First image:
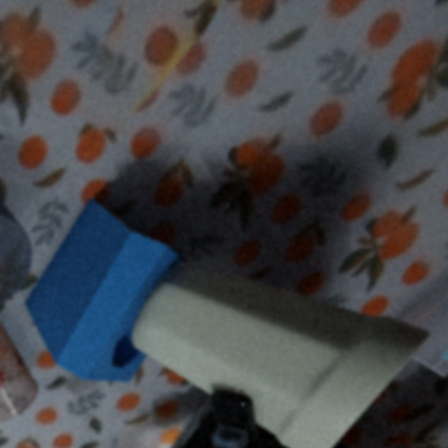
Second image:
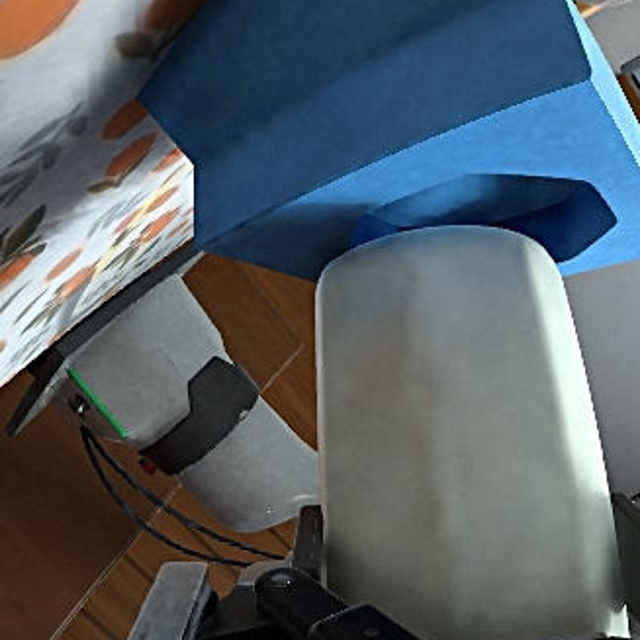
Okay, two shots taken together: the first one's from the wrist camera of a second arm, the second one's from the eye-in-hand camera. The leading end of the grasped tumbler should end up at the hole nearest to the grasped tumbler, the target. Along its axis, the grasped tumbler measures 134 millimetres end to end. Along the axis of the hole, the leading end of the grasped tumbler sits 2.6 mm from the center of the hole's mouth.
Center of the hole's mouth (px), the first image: (143, 326)
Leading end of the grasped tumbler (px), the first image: (159, 304)
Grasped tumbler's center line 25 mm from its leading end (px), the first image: (192, 319)
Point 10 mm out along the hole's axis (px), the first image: (155, 332)
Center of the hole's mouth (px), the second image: (482, 238)
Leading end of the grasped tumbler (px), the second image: (432, 269)
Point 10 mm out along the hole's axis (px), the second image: (487, 273)
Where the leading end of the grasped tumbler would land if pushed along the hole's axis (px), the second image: (431, 260)
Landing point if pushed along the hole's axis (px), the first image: (155, 303)
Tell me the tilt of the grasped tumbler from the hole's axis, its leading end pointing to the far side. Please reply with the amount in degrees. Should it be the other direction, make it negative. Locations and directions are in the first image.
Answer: 0
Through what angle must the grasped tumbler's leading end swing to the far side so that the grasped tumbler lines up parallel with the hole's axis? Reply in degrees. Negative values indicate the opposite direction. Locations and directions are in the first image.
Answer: 0
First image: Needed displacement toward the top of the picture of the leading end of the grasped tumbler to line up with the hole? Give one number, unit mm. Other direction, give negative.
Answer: -18.1
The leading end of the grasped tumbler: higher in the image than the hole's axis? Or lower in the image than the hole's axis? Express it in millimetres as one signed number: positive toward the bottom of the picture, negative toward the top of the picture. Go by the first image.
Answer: -18.1
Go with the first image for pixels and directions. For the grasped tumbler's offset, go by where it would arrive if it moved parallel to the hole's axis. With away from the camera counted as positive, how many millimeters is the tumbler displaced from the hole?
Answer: -4.7 mm
